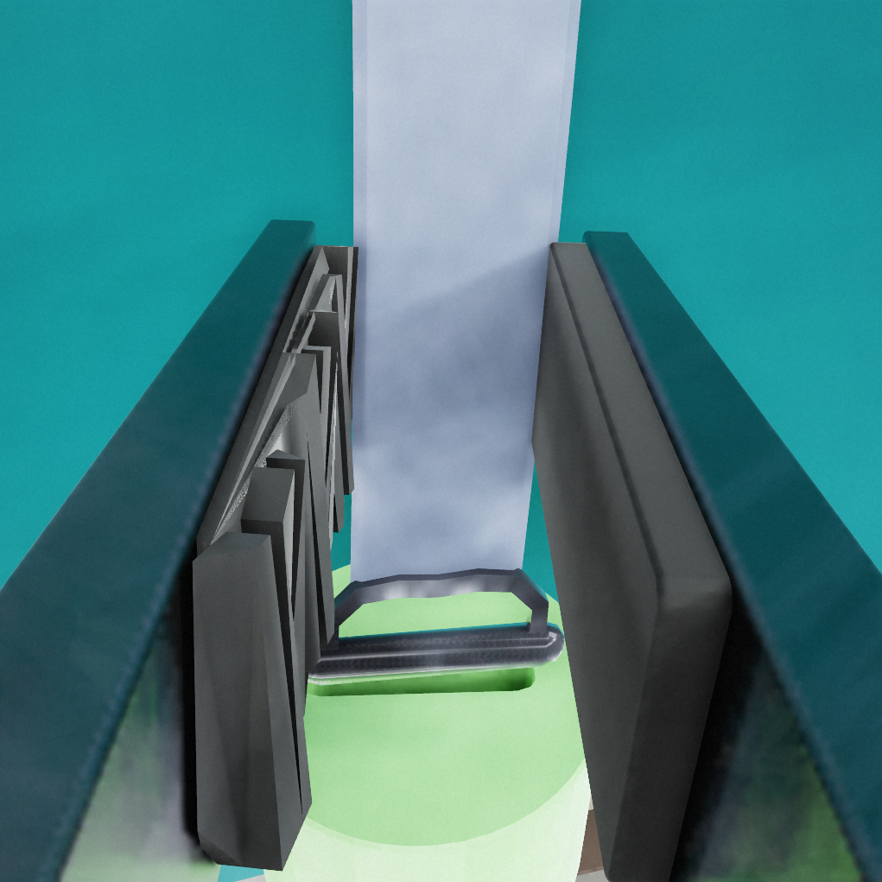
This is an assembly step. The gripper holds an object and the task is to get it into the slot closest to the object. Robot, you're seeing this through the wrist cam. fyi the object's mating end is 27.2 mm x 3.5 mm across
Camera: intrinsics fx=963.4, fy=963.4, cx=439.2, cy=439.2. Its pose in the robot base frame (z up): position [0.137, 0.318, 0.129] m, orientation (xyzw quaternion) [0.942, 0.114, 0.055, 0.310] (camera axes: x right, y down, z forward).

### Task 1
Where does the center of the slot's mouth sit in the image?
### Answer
(418, 677)

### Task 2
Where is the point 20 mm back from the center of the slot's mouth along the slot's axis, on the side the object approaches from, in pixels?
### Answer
(416, 559)

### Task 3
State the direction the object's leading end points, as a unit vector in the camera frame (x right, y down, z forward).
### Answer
[0.01, 0.88, 0.47]

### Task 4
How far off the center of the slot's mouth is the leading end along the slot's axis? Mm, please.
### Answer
16 mm

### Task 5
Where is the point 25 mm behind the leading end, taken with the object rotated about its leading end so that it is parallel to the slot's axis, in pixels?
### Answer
(430, 482)

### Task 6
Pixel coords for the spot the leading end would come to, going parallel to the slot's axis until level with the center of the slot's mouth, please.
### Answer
(432, 763)

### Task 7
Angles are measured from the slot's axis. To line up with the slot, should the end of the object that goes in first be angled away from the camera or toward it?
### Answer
away

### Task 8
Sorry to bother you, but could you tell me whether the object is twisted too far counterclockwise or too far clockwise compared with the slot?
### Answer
Counterclockwise

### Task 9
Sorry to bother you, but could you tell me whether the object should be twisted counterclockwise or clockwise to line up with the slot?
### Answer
Clockwise

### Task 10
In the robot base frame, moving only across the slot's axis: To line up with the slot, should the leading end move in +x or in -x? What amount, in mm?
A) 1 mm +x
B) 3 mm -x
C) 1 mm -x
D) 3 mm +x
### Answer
C

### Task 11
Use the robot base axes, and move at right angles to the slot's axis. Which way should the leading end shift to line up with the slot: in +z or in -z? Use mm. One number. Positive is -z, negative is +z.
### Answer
12

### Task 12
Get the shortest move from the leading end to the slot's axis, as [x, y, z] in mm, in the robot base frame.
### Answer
[-1.4, -0.4, -12.2]

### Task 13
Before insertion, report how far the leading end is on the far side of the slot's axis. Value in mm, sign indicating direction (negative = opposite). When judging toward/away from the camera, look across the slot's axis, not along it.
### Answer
-12

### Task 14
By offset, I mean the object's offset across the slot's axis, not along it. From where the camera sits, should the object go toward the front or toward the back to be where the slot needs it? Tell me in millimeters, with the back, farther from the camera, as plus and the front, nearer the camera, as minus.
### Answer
+12 mm

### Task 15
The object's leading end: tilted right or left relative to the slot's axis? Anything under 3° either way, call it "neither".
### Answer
neither

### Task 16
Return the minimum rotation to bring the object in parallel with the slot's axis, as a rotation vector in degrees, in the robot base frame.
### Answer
[8, 2, 0]

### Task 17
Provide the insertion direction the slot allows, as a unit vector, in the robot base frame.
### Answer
[0.25, -0.97, 0.00]
